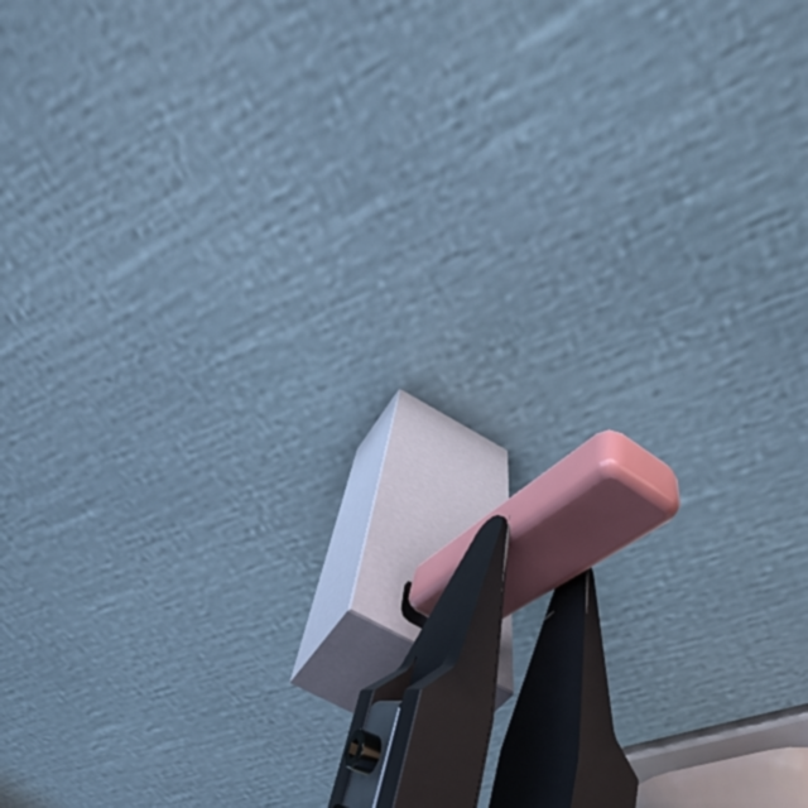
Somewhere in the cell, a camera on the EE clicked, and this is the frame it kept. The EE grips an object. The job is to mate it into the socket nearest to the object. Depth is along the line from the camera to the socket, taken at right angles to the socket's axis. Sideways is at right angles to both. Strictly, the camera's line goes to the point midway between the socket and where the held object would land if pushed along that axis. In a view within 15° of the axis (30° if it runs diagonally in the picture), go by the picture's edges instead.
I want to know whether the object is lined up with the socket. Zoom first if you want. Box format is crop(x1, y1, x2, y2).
crop(320, 330, 680, 690)
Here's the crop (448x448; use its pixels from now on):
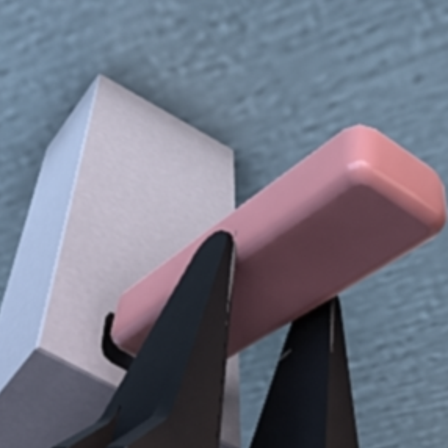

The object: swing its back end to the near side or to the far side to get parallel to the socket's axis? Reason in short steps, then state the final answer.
If it were straight, the object would be seen about 52° from end-on
It's seen about 44° from end-on
Its back end leans 52 - 44 = 8° to the near side, so its leading end points to the far side
Answer: far side

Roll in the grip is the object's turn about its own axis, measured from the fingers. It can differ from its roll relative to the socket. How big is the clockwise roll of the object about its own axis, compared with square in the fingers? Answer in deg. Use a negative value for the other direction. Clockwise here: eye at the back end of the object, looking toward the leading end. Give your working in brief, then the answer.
Across its leading end, its midline runs from [109, 321] to [184, 363]
Square in the fingers, that would run from [108, 324] to [184, 360]
So it's rolled about 5° clockwise
Answer: 5

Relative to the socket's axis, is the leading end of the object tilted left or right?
left

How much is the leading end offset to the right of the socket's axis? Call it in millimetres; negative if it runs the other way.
-1.9

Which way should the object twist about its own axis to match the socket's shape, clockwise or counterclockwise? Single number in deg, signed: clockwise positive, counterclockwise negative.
2
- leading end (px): [147, 342]
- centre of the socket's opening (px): [151, 356]
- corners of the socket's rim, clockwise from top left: [106, 307], [198, 355], [197, 407], [99, 356]
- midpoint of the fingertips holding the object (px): [276, 252]
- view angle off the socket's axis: 51°
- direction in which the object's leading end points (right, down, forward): [-0.55, 0.55, 0.63]
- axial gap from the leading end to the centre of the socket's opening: 1.6 mm
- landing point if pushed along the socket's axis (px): [142, 348]
